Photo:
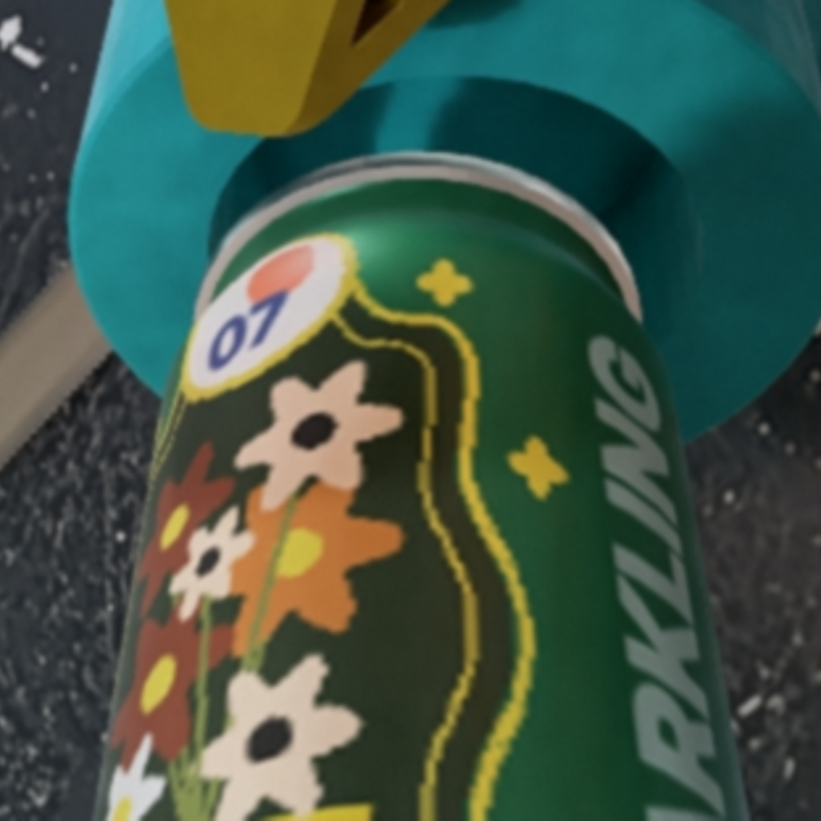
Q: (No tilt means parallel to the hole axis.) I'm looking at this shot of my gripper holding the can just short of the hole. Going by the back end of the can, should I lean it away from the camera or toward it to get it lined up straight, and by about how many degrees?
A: Away from the camera, 7°
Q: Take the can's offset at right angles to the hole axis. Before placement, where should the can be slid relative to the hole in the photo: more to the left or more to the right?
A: It should be slid more to the right.
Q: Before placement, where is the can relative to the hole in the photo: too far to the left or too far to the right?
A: It's too far to the left.
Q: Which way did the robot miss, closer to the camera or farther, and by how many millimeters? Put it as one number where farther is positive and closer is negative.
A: +1.1 mm
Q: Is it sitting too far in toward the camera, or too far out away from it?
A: Too far out away from it
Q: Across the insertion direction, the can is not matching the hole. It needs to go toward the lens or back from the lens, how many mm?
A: Toward the lens, 1.1 mm.
